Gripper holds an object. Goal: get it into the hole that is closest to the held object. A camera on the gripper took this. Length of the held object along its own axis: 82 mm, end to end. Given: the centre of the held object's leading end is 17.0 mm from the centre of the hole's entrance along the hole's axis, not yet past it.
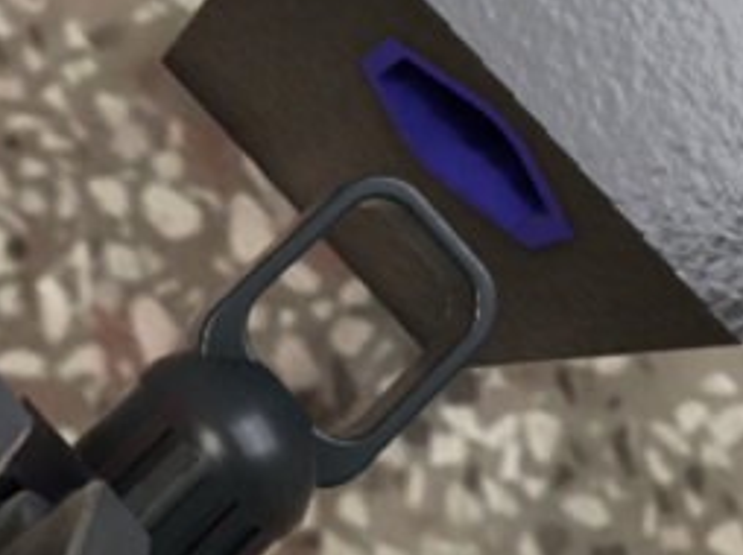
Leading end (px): (439, 230)
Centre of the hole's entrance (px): (462, 145)
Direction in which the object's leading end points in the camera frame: [0.72, -0.62, 0.30]
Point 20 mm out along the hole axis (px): (375, 234)
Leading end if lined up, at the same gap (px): (388, 220)
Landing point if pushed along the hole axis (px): (516, 150)
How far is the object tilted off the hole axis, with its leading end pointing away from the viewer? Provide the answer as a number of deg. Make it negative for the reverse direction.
-4
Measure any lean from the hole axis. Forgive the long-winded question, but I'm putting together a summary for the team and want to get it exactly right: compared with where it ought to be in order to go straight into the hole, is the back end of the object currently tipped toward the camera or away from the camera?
Away
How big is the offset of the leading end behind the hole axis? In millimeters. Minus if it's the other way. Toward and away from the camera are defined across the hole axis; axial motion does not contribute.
-11
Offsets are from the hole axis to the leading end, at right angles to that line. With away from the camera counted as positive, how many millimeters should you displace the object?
11 mm
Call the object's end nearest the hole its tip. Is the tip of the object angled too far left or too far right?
Too far right
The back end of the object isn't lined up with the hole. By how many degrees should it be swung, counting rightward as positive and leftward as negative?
+2°
